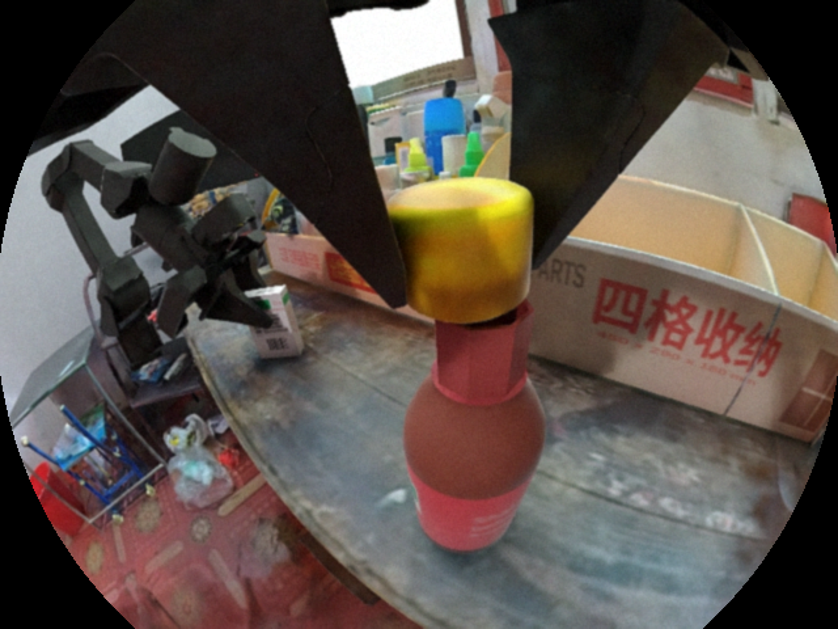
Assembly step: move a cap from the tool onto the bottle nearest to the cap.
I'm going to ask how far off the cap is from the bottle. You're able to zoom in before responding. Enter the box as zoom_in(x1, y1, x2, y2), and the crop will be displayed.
zoom_in(320, 130, 560, 370)
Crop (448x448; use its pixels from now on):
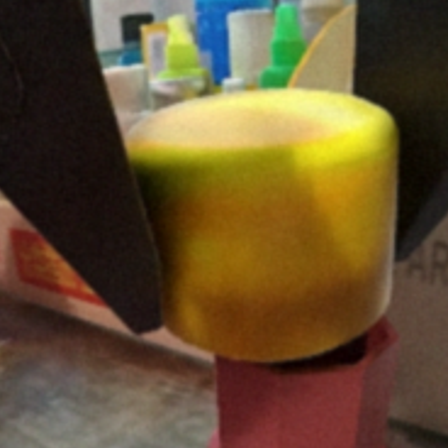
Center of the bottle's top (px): (302, 324)
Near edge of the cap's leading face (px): (267, 369)
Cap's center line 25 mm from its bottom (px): (258, 124)
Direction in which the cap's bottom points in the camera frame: [0.14, 0.79, 0.60]
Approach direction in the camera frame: [0.07, 0.87, 0.48]
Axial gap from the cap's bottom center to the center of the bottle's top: 4.9 mm
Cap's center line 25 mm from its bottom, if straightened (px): (267, 118)
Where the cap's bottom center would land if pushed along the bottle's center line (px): (271, 324)
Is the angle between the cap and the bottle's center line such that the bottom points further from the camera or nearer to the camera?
Further
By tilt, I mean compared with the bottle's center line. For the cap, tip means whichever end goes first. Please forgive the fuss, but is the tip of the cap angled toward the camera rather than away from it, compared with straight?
No
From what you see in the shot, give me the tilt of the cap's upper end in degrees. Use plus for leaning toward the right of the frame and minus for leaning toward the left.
-2°
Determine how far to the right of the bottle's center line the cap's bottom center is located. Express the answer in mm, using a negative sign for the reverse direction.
-4.7
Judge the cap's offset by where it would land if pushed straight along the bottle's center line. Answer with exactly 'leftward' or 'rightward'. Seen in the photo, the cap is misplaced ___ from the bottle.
leftward
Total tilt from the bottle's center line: 9 degrees
